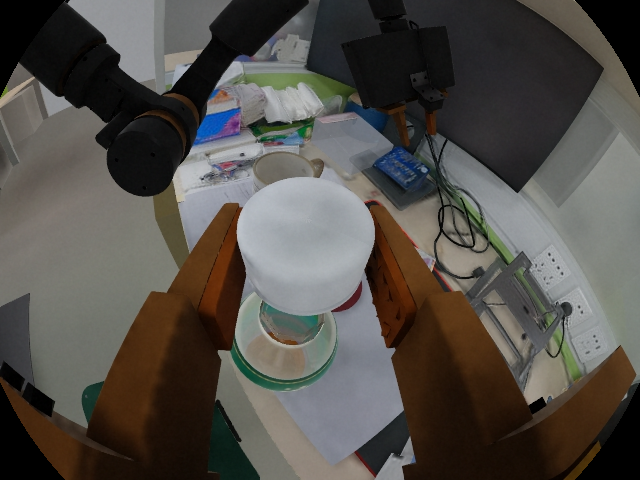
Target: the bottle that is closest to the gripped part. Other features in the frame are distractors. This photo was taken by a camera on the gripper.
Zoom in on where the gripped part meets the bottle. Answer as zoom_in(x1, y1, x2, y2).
zoom_in(200, 180, 400, 380)
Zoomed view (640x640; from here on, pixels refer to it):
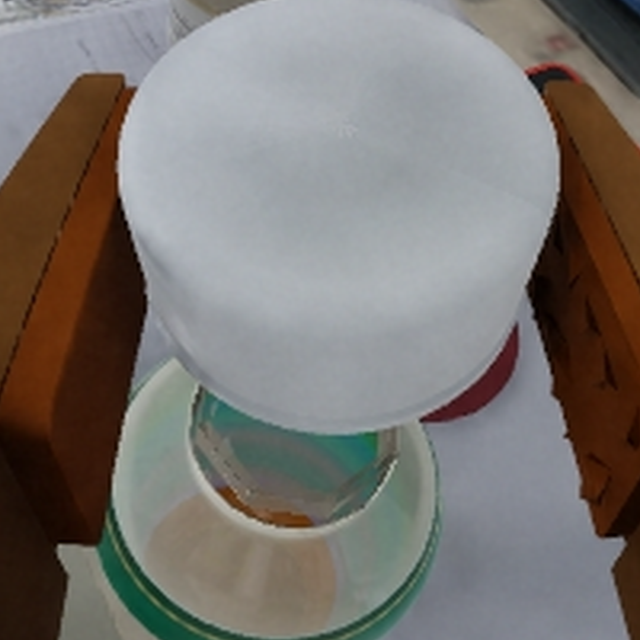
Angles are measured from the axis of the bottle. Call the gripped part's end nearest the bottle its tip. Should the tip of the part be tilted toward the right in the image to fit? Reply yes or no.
no
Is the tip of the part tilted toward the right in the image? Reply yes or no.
yes
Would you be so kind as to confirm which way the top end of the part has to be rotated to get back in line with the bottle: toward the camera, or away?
Away
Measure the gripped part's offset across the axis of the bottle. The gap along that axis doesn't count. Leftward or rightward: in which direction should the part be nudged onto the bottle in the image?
Rightward
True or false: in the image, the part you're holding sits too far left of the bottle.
True
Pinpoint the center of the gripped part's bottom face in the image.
[335, 256]
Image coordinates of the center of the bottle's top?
[303, 402]
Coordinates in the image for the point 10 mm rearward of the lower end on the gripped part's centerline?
[338, 180]
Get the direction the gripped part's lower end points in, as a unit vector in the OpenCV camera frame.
[-0.07, 0.59, 0.80]
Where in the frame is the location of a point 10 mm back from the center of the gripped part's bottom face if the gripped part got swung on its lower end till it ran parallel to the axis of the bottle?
[359, 182]
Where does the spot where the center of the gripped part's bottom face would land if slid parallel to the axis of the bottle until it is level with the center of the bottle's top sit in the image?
[288, 396]
